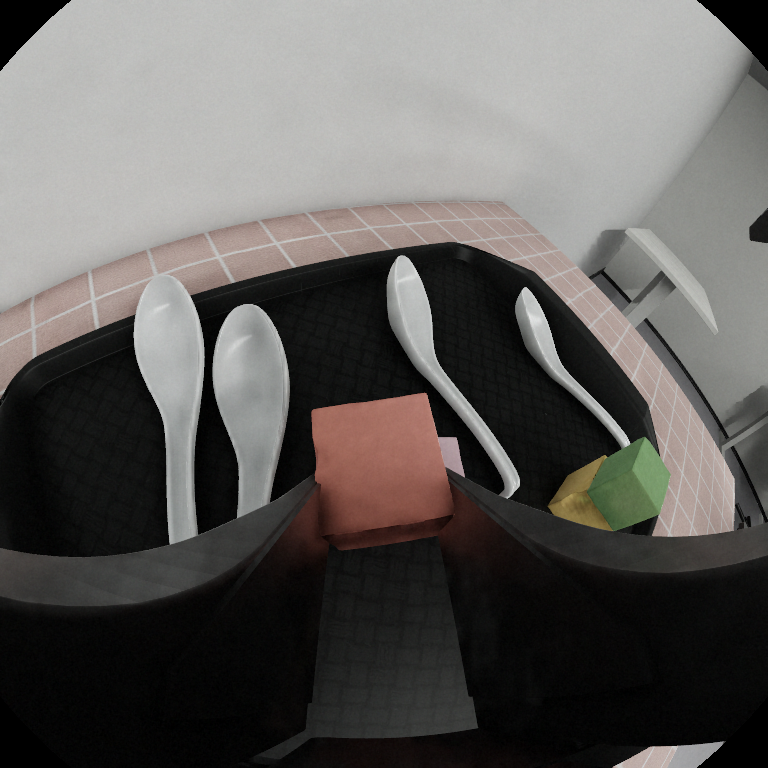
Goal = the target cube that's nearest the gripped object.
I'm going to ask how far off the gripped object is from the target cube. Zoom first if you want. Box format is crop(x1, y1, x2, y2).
crop(140, 300, 540, 700)
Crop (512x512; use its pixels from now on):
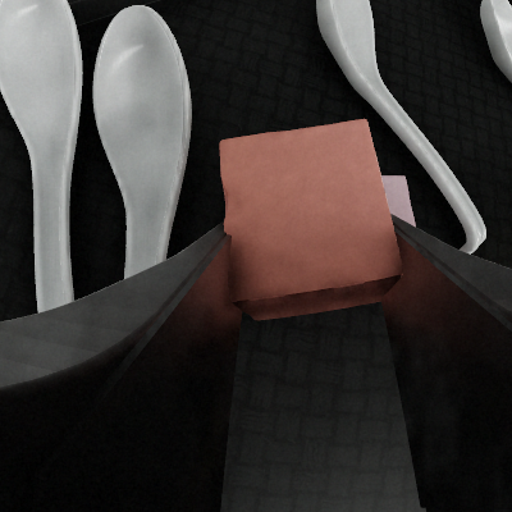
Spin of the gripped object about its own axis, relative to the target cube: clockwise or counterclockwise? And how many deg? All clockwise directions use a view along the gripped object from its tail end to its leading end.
1.8° counterclockwise
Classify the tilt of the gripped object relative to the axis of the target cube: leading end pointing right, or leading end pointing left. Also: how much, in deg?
20.3° right
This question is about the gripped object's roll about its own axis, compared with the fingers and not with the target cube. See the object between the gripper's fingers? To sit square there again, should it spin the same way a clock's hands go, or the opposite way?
It should spin the same way as a clock's hands, by 7.1°.
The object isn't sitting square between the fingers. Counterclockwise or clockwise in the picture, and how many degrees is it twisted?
Counterclockwise, 7.1°
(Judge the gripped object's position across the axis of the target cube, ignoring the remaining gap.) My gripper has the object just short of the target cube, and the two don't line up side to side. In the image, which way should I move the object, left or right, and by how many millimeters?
Right, 22.3 mm
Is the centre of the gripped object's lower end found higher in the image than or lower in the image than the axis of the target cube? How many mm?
12.3 mm lower
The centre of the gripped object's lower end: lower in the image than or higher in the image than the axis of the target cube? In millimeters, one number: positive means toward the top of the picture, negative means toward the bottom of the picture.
-12.3
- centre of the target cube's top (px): (369, 222)
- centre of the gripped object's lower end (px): (309, 246)
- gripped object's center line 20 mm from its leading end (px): (306, 221)
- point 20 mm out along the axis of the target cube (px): (400, 198)
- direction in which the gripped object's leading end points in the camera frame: [0.03, 0.56, 0.83]
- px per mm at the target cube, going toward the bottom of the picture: 3.0
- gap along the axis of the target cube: 8.8 mm
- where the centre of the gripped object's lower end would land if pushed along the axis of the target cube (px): (299, 254)
